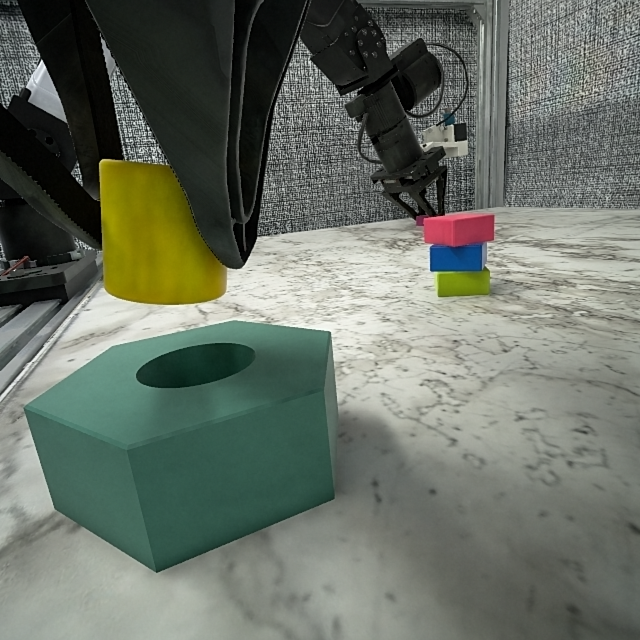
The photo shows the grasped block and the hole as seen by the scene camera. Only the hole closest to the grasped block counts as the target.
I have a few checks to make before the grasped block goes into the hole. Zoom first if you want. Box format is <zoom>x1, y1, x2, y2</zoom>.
<zoom>0, 90, 360, 450</zoom>
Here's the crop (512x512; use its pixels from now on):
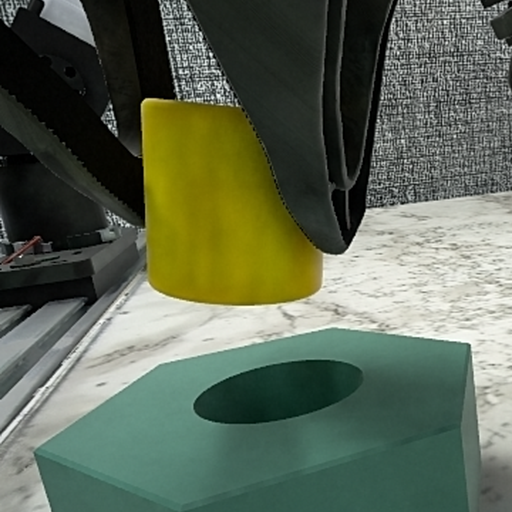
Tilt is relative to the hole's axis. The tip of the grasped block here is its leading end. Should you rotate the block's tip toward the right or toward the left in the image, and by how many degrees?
Toward the right, 10°
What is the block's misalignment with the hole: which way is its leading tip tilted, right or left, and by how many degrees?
Left, 10 degrees
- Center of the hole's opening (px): x=281, y=388
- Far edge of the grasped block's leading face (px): x=237, y=267
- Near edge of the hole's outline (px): x=288, y=418
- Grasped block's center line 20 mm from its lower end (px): x=238, y=173
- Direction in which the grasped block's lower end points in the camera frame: [-0.10, 0.95, 0.28]
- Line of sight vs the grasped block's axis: 76°
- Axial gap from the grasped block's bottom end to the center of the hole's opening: 20.1 mm
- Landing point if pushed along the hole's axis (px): x=258, y=387
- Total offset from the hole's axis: 4.9 mm
